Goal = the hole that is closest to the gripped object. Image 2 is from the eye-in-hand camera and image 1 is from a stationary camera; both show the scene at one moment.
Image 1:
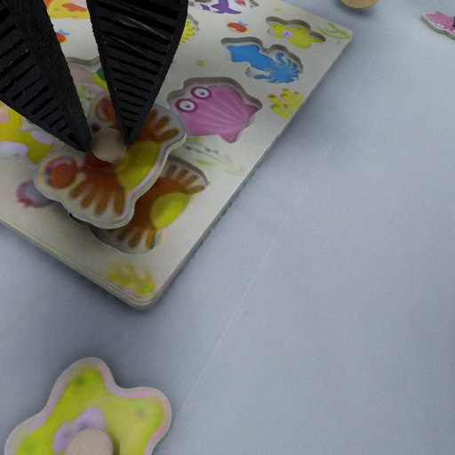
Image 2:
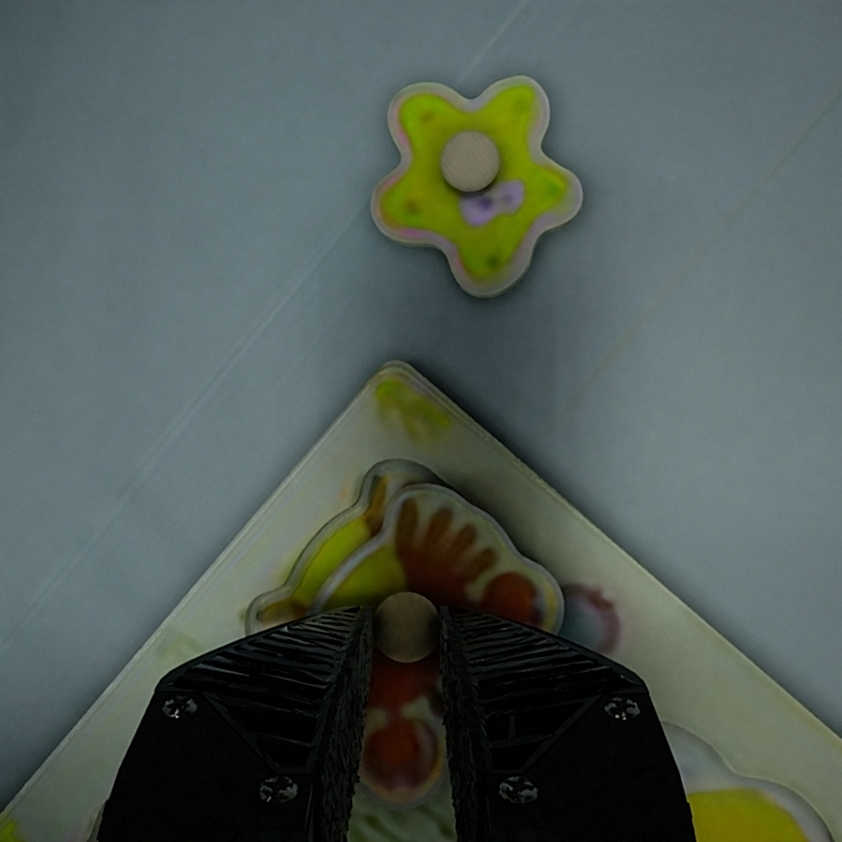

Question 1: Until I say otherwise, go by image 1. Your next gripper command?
Swing the gripped object's tail end 10° right and 13° farther from the camera, pivoting on its leading end. Turn it 4° clockwise, as seen from its tail end. Shift the gripped object 0.97 cm right and 0.52 cm closer to the camera. Then push it straight in.
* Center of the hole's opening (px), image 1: [141, 192]
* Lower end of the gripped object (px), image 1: [113, 156]
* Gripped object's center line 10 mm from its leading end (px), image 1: [106, 142]
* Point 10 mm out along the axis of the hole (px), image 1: [140, 177]
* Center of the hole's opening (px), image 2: [382, 603]
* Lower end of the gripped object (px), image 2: [412, 641]
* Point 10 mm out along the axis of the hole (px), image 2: [373, 610]
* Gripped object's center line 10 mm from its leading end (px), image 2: [412, 639]
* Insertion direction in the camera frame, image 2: [0.16, 0.04, 0.99]
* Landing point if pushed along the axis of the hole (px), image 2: [426, 626]
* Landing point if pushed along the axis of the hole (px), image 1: [118, 185]
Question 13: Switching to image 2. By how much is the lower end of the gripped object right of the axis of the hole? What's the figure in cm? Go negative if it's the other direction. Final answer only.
+0.99
